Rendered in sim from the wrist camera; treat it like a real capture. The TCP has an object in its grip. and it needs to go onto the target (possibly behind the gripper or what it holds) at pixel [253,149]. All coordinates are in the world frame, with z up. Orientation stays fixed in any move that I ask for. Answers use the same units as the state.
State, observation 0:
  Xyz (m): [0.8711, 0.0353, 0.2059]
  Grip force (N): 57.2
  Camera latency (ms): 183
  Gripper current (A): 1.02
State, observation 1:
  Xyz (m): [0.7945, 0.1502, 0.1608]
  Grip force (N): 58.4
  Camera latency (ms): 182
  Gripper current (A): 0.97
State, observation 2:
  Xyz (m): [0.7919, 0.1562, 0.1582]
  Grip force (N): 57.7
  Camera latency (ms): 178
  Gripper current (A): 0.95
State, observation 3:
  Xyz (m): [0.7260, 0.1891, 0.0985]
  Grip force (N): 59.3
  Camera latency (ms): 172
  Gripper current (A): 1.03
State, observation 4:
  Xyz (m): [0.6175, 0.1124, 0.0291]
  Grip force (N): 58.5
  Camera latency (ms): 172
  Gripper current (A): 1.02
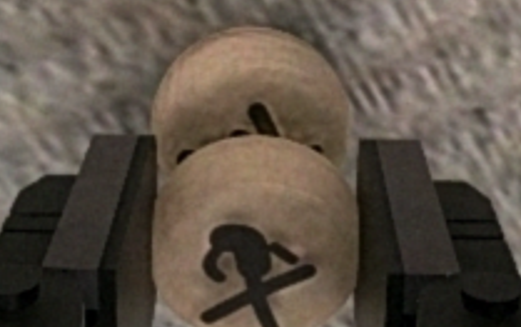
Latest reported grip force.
58.5 N
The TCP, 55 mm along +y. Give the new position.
[0.6175, 0.1674, 0.0291]
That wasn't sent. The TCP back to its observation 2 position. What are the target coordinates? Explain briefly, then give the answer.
Now at [0.6175, 0.1124, 0.0291]
Move by [0.1744, 0.0438, 0.1291]
x: 0.6175 + 0.1744 = 0.7919
y: 0.1124 + 0.0438 = 0.1562
z: 0.0291 + 0.1291 = 0.1582
=> [0.7919, 0.1562, 0.1582]
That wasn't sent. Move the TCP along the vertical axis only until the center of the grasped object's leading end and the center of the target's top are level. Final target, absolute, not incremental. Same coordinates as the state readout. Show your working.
Now at [0.6175, 0.1124, 0.0291]
Move by [0.0000, 0.0000, -0.0083]
x: 0.6175 + 0.0000 = 0.6175
y: 0.1124 + 0.0000 = 0.1124
z: 0.0291 - 0.0083 = 0.0208
=> [0.6175, 0.1124, 0.0208]
